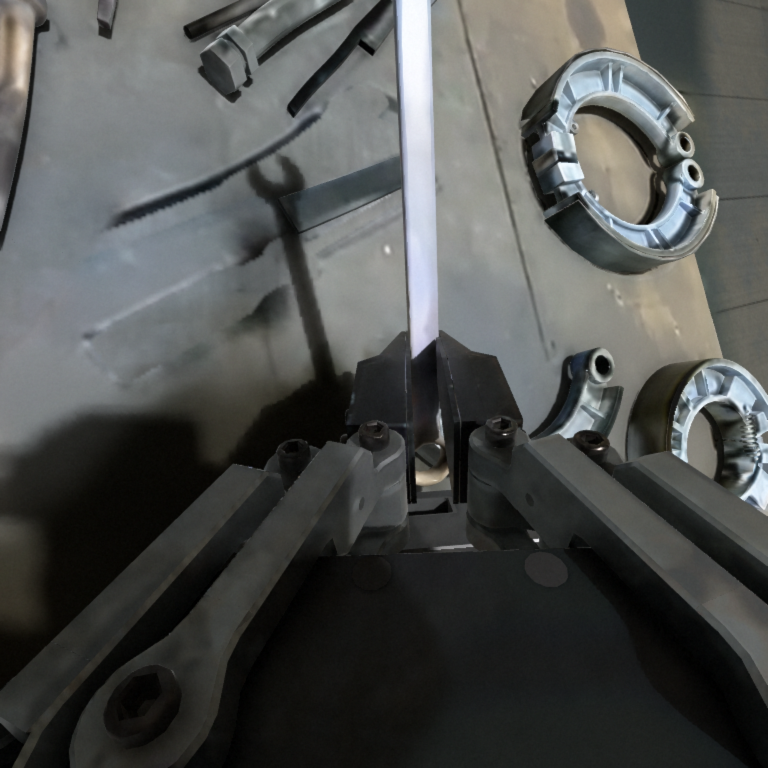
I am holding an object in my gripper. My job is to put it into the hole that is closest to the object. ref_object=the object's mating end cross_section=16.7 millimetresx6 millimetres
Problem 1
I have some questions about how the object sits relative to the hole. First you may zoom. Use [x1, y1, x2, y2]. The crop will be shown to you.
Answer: [280, 270, 610, 600]
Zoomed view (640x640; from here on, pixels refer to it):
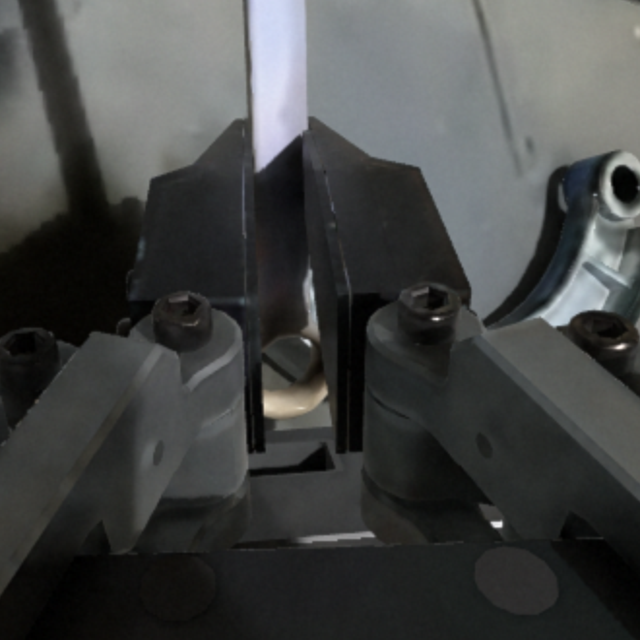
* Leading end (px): [283, 411]
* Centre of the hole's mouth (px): [269, 459]
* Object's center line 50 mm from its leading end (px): [275, 100]
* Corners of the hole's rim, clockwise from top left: [206, 449], [325, 440], [336, 470], [209, 480]
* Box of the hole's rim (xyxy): [206, 440, 336, 480]
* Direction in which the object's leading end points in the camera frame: [0.05, 0.96, 0.28]
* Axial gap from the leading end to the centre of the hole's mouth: 8.7 mm
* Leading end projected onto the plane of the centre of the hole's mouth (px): [285, 459]
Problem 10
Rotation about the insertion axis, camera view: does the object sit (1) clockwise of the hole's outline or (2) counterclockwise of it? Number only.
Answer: 2
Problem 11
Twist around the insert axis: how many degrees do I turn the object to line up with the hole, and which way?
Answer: 10.9°, clockwise
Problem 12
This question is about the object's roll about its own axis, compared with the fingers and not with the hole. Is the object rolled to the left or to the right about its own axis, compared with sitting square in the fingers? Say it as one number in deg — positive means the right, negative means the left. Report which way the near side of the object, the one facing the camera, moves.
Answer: 16.7
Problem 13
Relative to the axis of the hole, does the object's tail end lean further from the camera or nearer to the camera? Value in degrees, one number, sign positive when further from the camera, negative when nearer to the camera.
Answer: -1.5
